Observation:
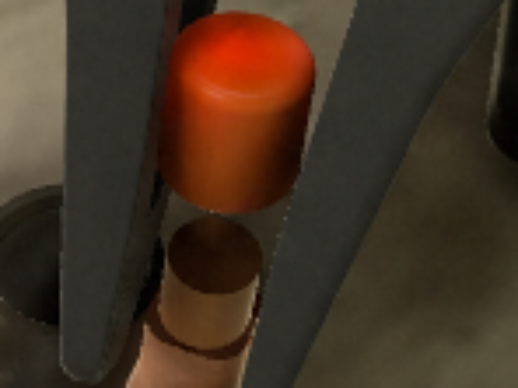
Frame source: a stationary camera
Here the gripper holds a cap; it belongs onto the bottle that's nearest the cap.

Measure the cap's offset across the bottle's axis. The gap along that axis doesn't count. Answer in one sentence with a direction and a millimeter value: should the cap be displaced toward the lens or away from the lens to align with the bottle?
It should be displaced 2 mm away from the lens.
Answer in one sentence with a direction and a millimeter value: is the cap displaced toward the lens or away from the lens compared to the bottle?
It is displaced 2 mm toward the lens.
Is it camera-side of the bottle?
Yes.
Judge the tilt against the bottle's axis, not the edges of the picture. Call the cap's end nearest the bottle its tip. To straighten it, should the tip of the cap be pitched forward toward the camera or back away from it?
The tip should be pitched back away from the camera.
